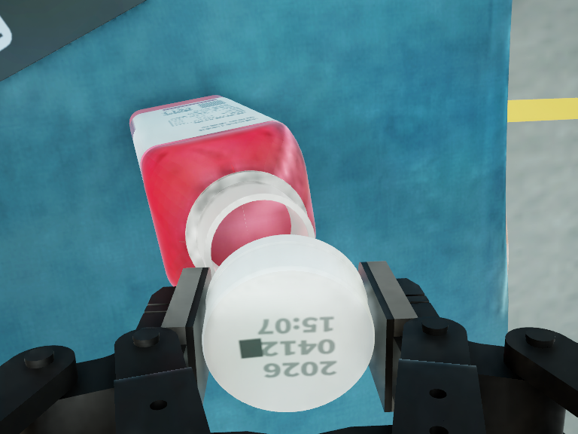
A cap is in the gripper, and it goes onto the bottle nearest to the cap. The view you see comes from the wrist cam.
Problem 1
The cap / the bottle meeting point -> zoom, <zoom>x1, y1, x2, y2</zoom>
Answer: <zoom>100, 70, 440, 410</zoom>
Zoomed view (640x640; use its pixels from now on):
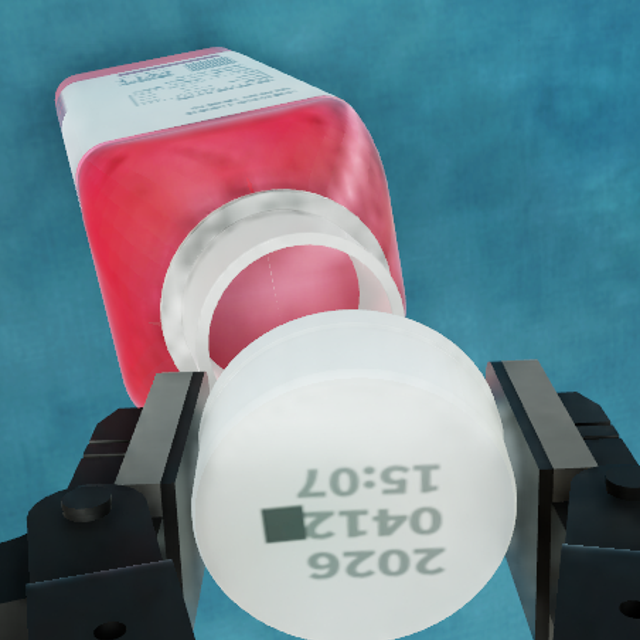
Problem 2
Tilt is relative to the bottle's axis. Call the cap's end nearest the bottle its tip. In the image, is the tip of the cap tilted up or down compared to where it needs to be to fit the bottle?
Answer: up
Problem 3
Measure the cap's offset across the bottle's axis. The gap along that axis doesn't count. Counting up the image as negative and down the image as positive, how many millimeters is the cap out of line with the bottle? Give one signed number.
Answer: +5 mm
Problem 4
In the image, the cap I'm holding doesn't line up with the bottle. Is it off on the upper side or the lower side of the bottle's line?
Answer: lower
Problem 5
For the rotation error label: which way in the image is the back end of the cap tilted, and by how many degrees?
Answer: Left, 14°
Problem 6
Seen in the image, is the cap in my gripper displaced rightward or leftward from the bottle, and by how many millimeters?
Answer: Leftward, 1 mm
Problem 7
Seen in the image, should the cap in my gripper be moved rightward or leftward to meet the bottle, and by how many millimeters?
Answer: Rightward, 1 mm
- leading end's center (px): [350, 444]
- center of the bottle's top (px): [303, 337]
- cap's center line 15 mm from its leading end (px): [354, 511]
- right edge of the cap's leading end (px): [499, 446]
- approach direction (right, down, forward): [-0.28, -0.26, 0.92]
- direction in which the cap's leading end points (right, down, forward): [-0.04, -0.40, 0.91]
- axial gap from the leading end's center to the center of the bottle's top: 30 mm
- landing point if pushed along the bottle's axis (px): [298, 369]
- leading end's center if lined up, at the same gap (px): [355, 407]
